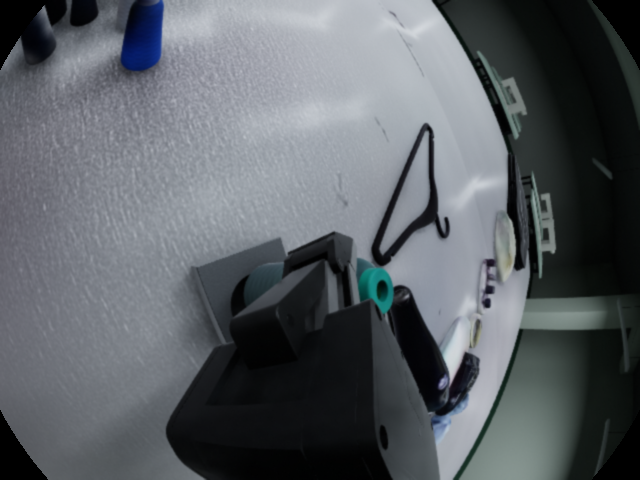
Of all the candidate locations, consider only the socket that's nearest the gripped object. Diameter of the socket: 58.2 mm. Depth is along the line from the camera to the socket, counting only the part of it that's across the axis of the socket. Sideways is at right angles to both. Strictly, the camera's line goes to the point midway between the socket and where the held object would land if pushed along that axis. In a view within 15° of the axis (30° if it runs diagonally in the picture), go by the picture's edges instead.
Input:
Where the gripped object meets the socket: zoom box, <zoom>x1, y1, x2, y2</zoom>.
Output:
<zoom>140, 190, 410, 460</zoom>
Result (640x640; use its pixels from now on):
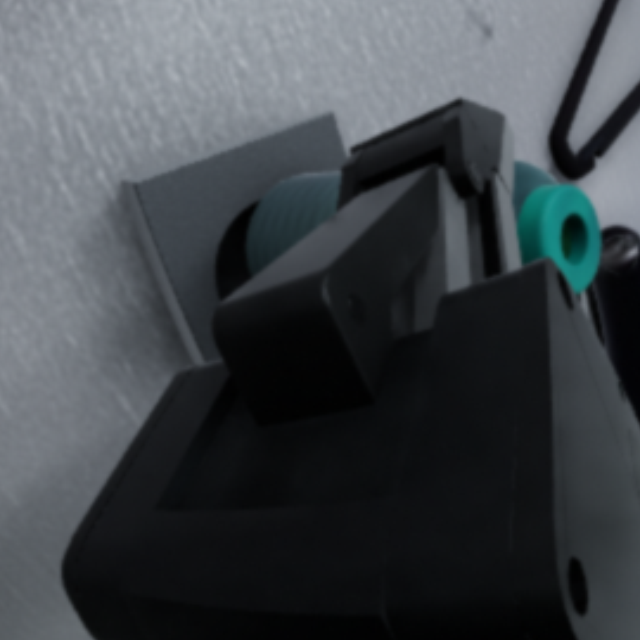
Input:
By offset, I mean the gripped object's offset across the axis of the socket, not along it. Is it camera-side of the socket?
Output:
No.
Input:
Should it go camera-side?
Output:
Yes.
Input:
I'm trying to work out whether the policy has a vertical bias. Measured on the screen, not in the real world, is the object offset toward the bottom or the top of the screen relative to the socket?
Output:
Top
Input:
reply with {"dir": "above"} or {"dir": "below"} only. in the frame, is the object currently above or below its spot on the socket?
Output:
{"dir": "above"}
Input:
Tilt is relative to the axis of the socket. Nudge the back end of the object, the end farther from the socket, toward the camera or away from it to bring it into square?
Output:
Toward the camera
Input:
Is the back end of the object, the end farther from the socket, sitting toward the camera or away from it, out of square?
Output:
Away from it
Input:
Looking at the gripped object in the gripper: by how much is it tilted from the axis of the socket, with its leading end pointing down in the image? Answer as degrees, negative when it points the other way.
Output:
8
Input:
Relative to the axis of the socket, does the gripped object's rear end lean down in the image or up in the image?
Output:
Up
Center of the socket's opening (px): (288, 270)
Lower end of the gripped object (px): (309, 248)
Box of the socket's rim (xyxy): [214, 194, 354, 343]
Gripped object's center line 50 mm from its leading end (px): (399, 247)
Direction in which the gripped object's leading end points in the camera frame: [-0.69, 0.18, 0.70]
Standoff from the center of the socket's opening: 10.1 mm
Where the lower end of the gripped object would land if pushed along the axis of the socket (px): (298, 246)
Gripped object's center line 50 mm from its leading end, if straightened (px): (380, 265)
